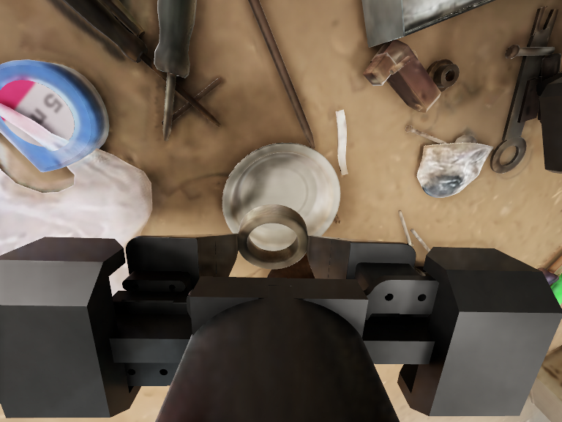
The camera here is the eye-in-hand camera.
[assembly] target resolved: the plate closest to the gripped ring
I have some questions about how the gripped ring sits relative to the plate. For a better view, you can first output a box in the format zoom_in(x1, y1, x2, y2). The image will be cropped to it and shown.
zoom_in(160, 80, 410, 330)
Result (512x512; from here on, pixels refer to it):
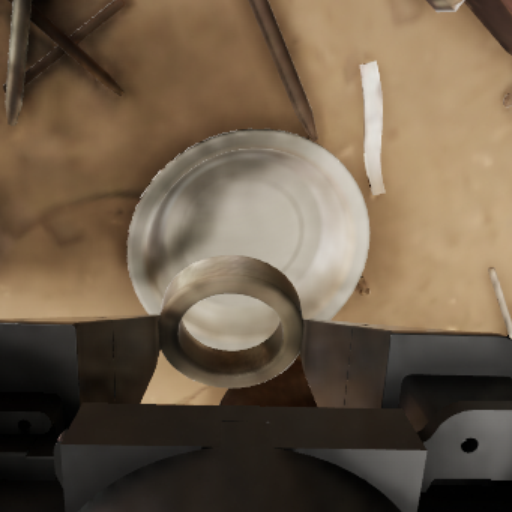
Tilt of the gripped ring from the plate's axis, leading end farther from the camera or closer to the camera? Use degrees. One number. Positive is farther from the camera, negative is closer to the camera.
-4
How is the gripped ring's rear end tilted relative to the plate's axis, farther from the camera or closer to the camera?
Farther
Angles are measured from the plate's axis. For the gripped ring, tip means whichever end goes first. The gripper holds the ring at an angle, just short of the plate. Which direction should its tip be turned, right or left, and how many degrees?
Left, 11 degrees
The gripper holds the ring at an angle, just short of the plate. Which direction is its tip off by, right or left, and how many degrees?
Right, 11 degrees
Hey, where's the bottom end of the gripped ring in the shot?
(231, 312)
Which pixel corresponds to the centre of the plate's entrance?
(253, 255)
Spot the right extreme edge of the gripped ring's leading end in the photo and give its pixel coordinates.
(298, 295)
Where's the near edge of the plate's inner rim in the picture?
(214, 146)
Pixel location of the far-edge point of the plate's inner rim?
(284, 342)
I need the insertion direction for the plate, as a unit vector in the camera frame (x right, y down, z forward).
[-0.18, -0.44, 0.88]
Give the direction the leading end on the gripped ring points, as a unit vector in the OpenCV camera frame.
[-0.02, -0.55, 0.83]
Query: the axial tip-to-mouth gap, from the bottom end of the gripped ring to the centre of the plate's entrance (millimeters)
37.9 mm
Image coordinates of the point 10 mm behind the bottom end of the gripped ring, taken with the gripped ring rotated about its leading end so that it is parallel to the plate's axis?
(235, 327)
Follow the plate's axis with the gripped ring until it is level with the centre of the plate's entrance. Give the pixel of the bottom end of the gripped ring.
(217, 266)
